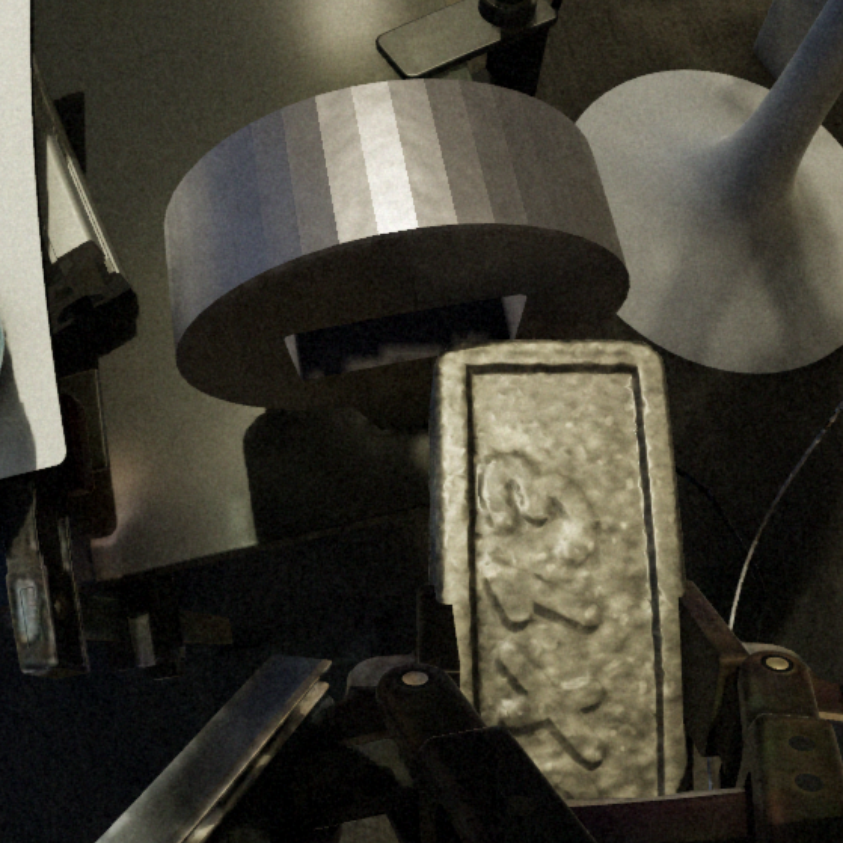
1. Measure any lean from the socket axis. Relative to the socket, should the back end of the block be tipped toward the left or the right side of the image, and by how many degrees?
Toward the right side, 9 degrees
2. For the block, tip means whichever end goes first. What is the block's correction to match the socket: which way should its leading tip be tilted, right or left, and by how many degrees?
Left, 9 degrees
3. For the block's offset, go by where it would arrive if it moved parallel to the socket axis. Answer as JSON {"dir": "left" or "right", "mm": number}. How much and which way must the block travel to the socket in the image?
{"dir": "left", "mm": 29.6}
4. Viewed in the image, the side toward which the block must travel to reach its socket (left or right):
Left
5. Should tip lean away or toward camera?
toward
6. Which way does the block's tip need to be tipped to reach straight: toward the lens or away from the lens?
Toward the lens, by 6°.
